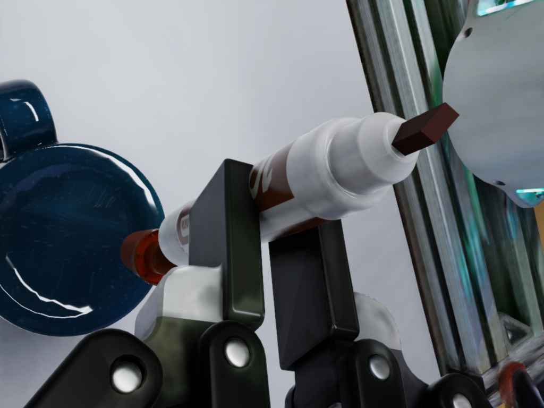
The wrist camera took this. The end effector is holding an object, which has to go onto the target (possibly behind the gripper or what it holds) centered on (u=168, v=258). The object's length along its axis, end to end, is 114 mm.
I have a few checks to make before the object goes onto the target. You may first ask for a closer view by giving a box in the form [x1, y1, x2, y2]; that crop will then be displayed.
[120, 180, 240, 300]
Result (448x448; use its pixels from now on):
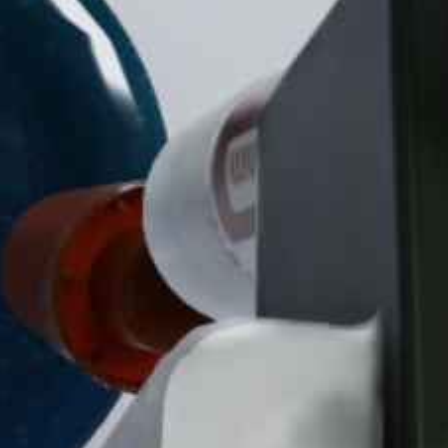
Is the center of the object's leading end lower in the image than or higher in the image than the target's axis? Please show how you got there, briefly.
Leading end at (249, 216), target at (181, 293)
Gap along the axis ≈ 10.8 mm
Pushed straight on, it lands at (199, 208)
Its miss has a component of 87.4 px up in the image
Scale that way ≈ 11.78 px/mm
Offset = 87.4 / 11.78 = 7.4 mm
Final answer: higher
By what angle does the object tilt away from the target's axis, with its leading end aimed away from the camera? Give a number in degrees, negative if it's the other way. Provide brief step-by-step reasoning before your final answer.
Leading end at (249, 216)
10 mm back along its center line: (291, 197)
If it were straight, that would be at (299, 224)
The difference has a component of 12.9 px towards the camera
At about 11.77 px/mm, that's 12.9 / 11.77 = 1.1 mm
Its rear end leans asin(1.1 / 10) = 6° that way, so its leading end points away from the camera
Final answer: 6
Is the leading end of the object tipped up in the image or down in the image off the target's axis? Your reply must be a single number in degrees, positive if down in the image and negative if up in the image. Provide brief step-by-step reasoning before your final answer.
Leading end at (249, 216)
10 mm back along its center line: (291, 197)
If it were straight, that would be at (299, 224)
The difference has a component of 24.8 px up in the image
At about 12.9 px/mm, that's 24.8 / 12.9 = 1.9 mm
Its rear end leans asin(1.9 / 10) = 11° that way, so its leading end points down in the image
Final answer: 11
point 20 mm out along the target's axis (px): (276, 317)
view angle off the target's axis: 22 degrees
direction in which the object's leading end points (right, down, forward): [-0.45, 0.20, 0.87]
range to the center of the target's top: 20.0 cm
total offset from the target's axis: 7.4 mm
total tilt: 13 degrees
